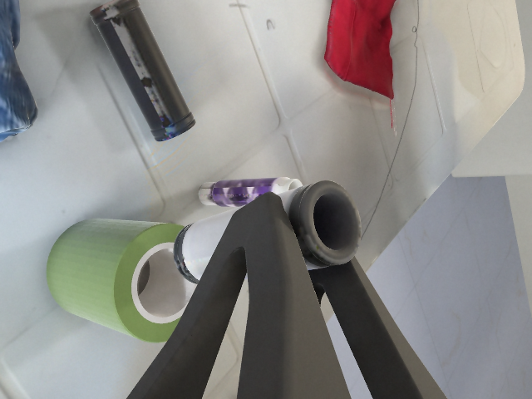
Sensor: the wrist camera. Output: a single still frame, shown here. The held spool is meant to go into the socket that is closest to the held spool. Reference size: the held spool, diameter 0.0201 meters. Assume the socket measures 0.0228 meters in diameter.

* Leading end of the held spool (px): (200, 253)
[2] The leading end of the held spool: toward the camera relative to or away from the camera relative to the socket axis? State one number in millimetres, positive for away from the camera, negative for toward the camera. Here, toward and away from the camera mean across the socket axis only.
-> 0
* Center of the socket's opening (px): (167, 282)
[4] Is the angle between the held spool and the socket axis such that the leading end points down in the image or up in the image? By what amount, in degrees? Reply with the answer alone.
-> Down, 10.9 degrees
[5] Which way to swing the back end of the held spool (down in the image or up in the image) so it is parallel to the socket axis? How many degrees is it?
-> Down, 10.9 degrees
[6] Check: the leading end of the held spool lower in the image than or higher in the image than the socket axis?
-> Higher
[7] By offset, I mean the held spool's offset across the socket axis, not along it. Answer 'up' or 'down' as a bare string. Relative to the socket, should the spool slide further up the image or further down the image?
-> down
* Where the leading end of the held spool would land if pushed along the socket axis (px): (174, 249)
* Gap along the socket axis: 14 mm
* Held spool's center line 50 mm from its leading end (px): (313, 226)
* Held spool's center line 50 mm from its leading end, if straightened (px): (327, 270)
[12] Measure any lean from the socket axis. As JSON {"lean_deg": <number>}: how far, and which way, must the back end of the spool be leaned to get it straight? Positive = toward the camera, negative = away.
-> {"lean_deg": -7.6}
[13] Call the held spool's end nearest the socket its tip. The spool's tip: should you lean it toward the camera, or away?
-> toward
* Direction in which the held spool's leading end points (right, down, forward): [-0.64, 0.21, 0.74]
